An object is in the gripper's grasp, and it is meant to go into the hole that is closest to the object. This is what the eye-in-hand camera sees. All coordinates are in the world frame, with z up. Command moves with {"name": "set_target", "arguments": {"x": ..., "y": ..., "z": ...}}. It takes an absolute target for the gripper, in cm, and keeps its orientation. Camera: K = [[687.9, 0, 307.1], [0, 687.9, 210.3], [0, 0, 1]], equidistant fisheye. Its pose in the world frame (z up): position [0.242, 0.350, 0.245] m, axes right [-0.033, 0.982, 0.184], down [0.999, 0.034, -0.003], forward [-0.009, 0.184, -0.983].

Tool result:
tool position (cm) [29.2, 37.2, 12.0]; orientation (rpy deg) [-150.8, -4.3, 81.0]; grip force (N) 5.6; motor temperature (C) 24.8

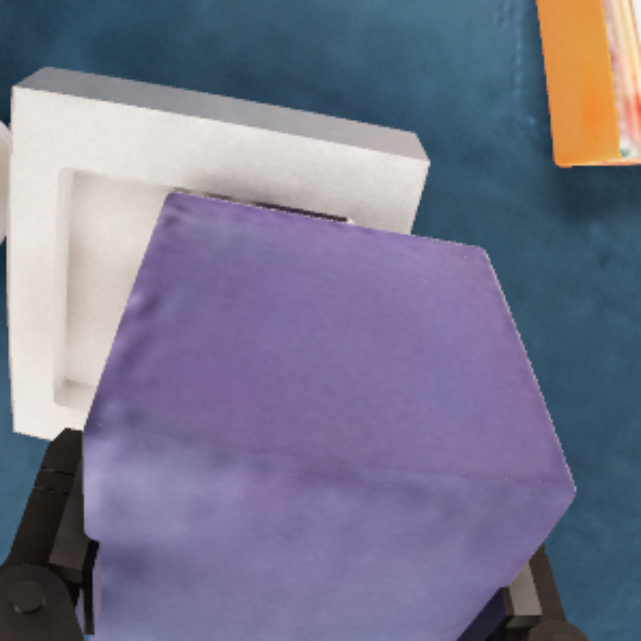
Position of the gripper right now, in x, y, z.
[29.2, 37.2, 12.0]

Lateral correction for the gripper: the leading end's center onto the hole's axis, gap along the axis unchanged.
{"name": "set_target", "arguments": {"x": 29.4, "y": 34.4, "z": 11.5}}

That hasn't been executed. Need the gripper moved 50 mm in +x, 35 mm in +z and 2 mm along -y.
{"name": "set_target", "arguments": {"x": 34.2, "y": 37.0, "z": 15.5}}
